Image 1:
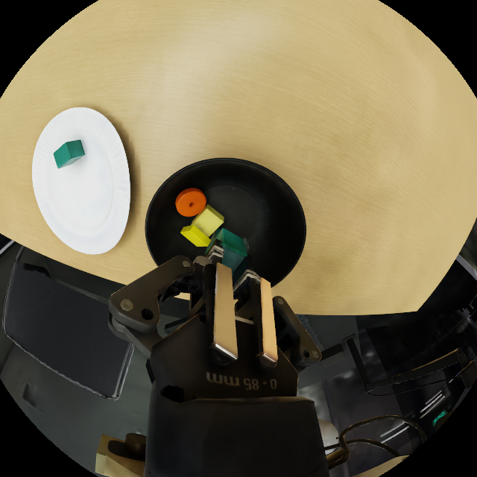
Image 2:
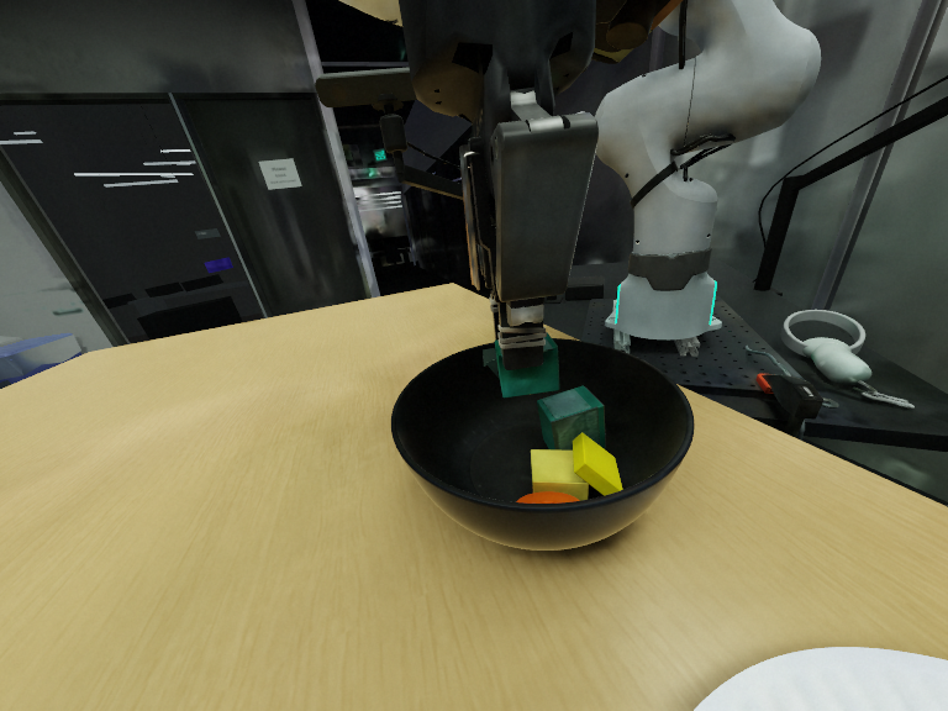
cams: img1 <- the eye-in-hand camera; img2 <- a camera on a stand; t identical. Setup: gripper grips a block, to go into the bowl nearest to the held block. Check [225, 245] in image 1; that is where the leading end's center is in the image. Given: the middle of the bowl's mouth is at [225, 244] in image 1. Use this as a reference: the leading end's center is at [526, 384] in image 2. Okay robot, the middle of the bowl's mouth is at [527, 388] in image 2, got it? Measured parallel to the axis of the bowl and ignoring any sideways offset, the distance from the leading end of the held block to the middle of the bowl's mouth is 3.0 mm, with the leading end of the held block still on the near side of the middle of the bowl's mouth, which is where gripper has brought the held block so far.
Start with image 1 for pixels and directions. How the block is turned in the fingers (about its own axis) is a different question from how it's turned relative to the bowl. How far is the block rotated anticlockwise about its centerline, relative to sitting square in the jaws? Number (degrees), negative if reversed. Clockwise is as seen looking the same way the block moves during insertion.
-3.4
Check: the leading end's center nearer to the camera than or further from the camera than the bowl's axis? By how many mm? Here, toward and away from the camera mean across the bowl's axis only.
0.5 mm nearer
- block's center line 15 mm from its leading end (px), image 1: [225, 254]
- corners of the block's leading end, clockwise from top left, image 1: [223, 226], [245, 239], [226, 262], [205, 251]
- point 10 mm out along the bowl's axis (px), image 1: [225, 250]
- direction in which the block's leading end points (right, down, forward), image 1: [-0.08, -0.50, 0.86]
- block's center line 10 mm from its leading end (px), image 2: [525, 370]
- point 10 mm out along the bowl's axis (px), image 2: [526, 374]
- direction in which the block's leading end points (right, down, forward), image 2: [0.15, 0.91, 0.38]
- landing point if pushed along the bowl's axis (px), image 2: [527, 388]
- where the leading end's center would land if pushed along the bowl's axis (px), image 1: [225, 244]
